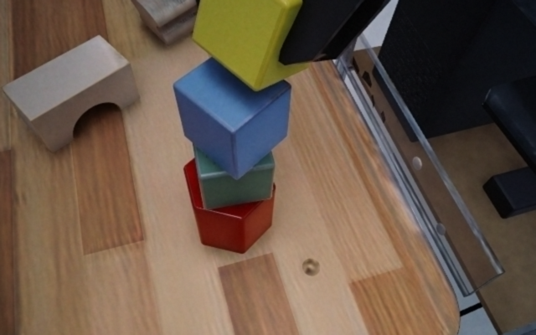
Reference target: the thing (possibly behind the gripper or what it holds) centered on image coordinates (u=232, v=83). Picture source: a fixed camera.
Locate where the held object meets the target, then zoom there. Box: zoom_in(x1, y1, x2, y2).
zoom_in(120, 0, 360, 240)
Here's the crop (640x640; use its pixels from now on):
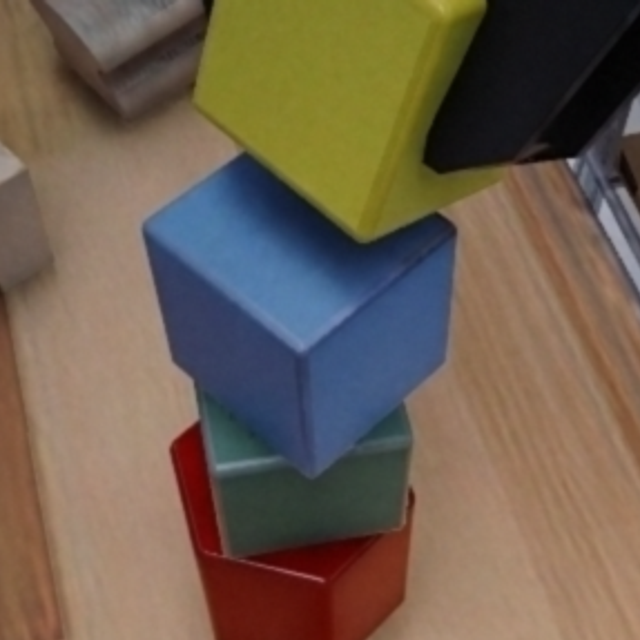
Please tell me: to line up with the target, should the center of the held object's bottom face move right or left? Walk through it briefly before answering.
Lower end at x=351, y=148, target at x=300, y=222
Gap along the axis ≈ 7.6 mm
Pushed straight on, it lands at x=349, y=191
Its miss has a component of 48.0 px right
Scale that way ≈ 7.83 px/mm
Offset = 48.0 / 7.83 = 6.1 mm
Answer: Left
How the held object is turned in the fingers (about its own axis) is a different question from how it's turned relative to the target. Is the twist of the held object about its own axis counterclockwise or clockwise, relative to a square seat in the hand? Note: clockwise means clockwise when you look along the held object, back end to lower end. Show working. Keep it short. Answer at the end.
Across its lower end, its midline runs from x=269, y=84 to x=437, y=216
Square in the fingers, that would run from x=267, y=85 to x=439, y=215
So it's rolled about 2° clockwise
Answer: Clockwise
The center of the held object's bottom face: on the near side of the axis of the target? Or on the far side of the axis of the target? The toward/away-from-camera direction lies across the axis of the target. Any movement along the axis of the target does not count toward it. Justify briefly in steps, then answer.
Lower end at x=351, y=148, target at x=300, y=222
Gap along the axis ≈ 7.6 mm
Pushed straight on, it lands at x=349, y=191
Its miss has a component of 32.1 px to the far side
Scale that way ≈ 5.86 px/mm
Offset = 32.1 / 5.86 = 5.5 mm
Answer: Far side
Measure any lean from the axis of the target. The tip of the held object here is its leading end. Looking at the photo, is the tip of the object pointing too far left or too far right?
It's pointing too far left.
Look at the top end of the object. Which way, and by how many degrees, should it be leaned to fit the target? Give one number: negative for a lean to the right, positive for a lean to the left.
+15°
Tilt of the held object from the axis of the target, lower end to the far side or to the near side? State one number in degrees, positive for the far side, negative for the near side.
-13
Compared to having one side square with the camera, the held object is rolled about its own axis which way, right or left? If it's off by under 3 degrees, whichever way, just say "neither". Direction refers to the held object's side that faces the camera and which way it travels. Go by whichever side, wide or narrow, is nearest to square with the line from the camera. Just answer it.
Left
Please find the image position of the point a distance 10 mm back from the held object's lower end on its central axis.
x=375, y=78
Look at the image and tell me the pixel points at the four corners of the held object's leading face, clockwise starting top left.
x=184, y=109, x=343, y=63, x=503, y=185, x=360, y=251
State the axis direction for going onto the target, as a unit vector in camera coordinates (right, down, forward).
[-0.06, 0.52, 0.85]
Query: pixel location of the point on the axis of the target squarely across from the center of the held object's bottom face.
x=300, y=179
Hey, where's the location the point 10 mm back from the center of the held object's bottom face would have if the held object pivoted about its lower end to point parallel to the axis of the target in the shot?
x=353, y=85
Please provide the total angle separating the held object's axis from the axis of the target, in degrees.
20 degrees
